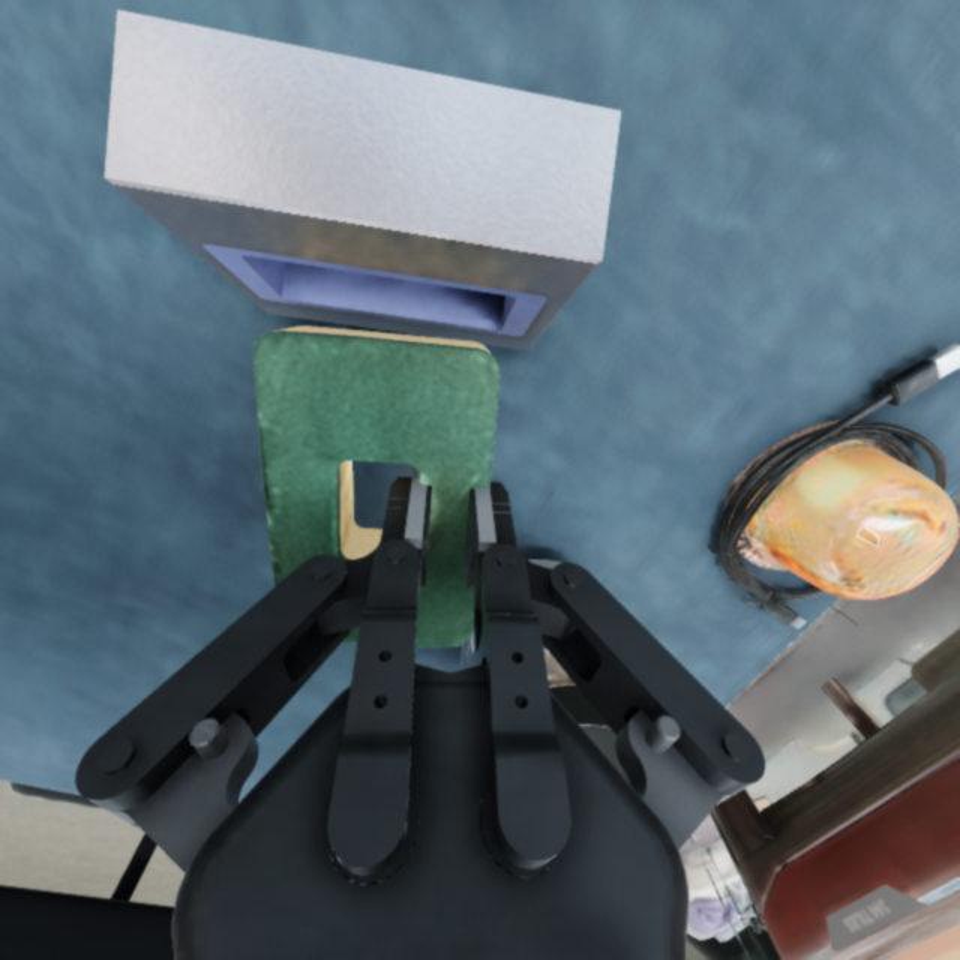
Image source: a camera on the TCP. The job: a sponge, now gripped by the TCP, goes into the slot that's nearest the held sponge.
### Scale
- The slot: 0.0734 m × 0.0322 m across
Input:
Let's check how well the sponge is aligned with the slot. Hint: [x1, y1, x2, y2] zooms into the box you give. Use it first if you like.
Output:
[120, 50, 680, 610]
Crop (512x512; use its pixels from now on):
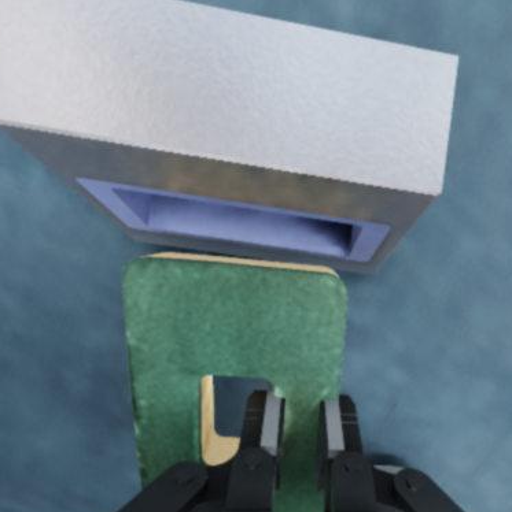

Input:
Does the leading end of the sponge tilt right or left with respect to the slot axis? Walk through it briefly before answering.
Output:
Leading end at (244, 261)
50 mm back along its center line: (241, 396)
If it were straight, that would be at (228, 406)
The difference has a component of 12.6 px right
At about 2.8 px/mm, that's 12.6 / 2.8 = 4.5 mm
Its rear end leans asin(4.5 / 50) = 5° that way, so its leading end points left
Final answer: left

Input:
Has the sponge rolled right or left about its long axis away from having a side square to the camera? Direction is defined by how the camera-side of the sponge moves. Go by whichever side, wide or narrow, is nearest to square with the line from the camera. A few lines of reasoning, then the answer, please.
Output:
Across its leading end, its midline runs from (144, 252) to (338, 270)
Square to the camera, that would run from (141, 252) to (336, 269)
So it's rolled about 7° left
Final answer: left

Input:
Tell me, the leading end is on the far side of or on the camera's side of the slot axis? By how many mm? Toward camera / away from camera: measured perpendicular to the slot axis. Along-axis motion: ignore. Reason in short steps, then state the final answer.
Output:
Leading end at (244, 261), slot at (246, 227)
Gap along the axis ≈ 10.4 mm
Pushed straight in, it lands at (247, 230)
Its miss has a component of 3.4 px away from the camera
Scale that way ≈ 0.99 px/mm
Offset = 3.4 / 0.99 = 3.4 mm
Final answer: far side, 3.4 mm

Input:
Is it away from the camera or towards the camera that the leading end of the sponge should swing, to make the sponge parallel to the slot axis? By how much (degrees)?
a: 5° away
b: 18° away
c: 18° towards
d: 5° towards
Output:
b

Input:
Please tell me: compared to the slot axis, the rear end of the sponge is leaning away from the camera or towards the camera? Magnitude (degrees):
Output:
away, 18°
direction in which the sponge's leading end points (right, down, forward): [0.10, -0.93, -0.37]
